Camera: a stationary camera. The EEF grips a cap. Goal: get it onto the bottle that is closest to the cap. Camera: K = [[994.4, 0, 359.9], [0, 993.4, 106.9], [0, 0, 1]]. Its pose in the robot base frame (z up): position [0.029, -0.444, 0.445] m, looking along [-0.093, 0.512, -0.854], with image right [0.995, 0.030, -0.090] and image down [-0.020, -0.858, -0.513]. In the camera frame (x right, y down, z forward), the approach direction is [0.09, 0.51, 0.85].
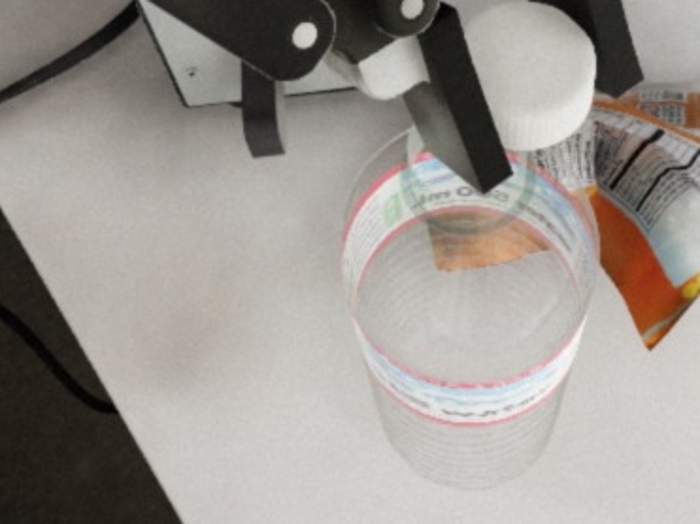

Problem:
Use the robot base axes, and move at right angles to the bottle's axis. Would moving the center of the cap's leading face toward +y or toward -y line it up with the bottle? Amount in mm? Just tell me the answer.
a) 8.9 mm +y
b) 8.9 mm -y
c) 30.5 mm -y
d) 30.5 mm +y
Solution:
b

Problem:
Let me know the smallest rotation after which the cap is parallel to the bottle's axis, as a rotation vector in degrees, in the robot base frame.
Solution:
[0, 1, 0]

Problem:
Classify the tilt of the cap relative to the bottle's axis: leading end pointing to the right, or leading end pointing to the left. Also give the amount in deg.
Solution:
1° right

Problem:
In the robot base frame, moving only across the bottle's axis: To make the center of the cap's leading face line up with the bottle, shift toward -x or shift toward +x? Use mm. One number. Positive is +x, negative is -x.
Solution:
-10.6

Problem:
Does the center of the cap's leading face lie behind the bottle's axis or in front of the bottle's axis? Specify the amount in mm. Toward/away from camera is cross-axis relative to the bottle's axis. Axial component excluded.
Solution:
9.7 mm behind

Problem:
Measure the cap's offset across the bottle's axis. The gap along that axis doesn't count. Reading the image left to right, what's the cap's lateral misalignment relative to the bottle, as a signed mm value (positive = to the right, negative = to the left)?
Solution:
+9.9 mm

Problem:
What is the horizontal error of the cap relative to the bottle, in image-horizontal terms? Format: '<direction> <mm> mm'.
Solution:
right 9.9 mm

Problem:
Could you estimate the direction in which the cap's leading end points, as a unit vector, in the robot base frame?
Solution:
[0.01, 0.00, -1.00]

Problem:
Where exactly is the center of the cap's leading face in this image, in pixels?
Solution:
[520, 88]

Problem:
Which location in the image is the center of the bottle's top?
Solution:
[467, 171]

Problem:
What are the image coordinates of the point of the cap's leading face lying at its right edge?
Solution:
[592, 91]

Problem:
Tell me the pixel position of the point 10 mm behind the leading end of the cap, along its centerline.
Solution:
[522, 60]

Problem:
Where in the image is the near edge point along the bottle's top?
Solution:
[463, 235]

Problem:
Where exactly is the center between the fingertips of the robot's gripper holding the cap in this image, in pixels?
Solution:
[531, 117]

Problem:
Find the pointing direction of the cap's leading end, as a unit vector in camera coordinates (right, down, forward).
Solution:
[0.10, 0.51, 0.85]

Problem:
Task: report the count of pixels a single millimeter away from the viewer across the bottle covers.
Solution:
4.3

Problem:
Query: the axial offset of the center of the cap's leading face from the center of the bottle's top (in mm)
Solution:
17.9

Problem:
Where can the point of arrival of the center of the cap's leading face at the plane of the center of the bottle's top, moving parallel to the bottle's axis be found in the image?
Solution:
[516, 133]

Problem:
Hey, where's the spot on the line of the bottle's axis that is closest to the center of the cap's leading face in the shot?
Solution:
[467, 129]
